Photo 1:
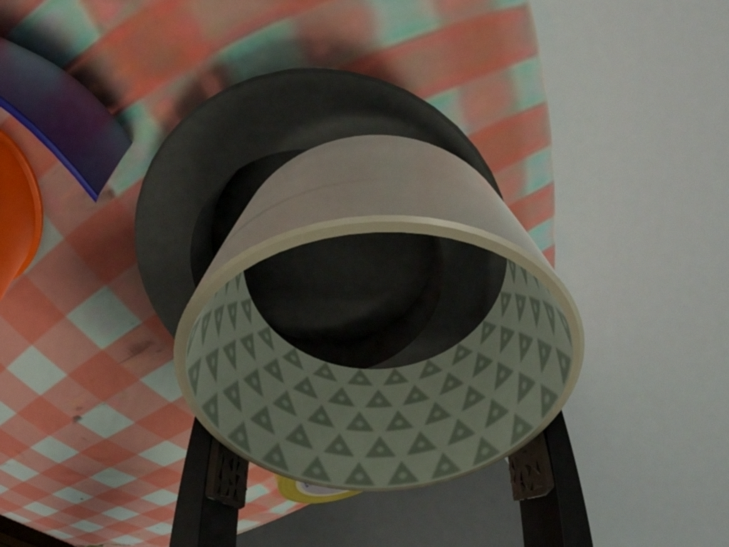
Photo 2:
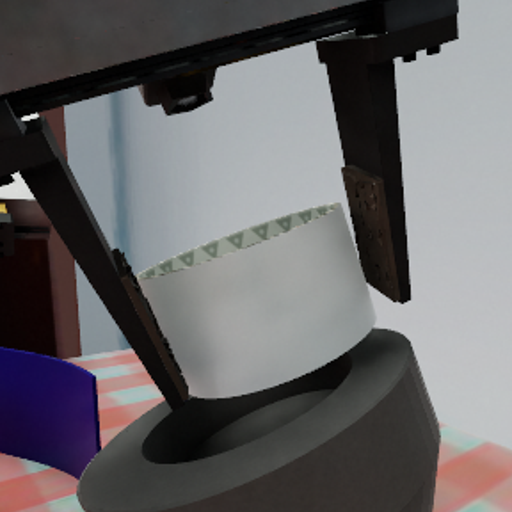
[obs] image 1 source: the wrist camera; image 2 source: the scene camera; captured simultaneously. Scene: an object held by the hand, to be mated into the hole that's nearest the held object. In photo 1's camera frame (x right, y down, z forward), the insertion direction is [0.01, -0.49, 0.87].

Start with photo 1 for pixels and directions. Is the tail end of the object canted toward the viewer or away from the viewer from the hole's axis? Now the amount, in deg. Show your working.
Leading end at (375,278)
30 mm back along its center line: (379,357)
If it were straight, that would be at (378,349)
The difference has a component of 8.2 px away from the viewer
At about 3.5 px/mm, that's 8.2 / 3.5 = 2.3 mm
Its tail end leans asin(2.3 / 30) = 4° that way, so its leading end points toward the viewer
Final answer: 4 deg away

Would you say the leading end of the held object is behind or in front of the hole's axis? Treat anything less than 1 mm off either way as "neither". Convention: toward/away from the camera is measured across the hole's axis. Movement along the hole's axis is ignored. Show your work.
Photo 1: leading end at (375,278), hole at (312,280)
Photo 2: leading end at (280,344), hole at (249,397)
Let g be the gap along the axis, d the offset away from photo 1's camera, and s the offset to the right in photo 1
s ≈ 18.7 mm
In photo 1 it looks -4.7 mm out along the axis: 0.52 g + 0.84 d - 0.13 s = -4.7
In photo 2 it looks 14.0 mm out along the axis: 0.96 g - 0.29 d - 0.03 s = 14.0
Solving: g = 12.1 mm, d = -10.2 mm
Final answer: In front

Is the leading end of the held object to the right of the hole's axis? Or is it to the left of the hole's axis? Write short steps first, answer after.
Leading end at (375,278), hole at (312,280)
Gap along the axis ≈ 12.0 mm
Pushed straight in, it lands at (375,258)
Its miss has a component of 59.9 px to the right
Scale that way ≈ 3.2 px/mm
Offset = 59.9 / 3.2 = 18.7 mm
Final answer: Right

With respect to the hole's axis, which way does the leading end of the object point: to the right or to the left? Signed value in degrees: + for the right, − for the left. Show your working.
Leading end at (375,278)
30 mm back along its center line: (379,357)
If it were straight, that would be at (378,349)
The difference has a component of 2.5 px to the right
At about 4.61 px/mm, that's 2.5 / 4.61 = 0.5 mm
Its tail end leans asin(0.5 / 30) = 1° that way, so its leading end points to the left
Final answer: -1
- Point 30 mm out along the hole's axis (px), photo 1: (298,340)
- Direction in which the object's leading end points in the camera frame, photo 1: [0.00, -0.56, 0.83]
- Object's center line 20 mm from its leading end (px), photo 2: (261,298)
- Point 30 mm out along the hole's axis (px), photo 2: (216,325)
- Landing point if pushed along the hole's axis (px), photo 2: (291,371)

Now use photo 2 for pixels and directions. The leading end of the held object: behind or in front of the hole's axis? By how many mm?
9.6 mm behind

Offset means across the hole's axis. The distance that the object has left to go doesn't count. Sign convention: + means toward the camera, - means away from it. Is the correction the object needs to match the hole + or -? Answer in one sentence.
The correction is +.
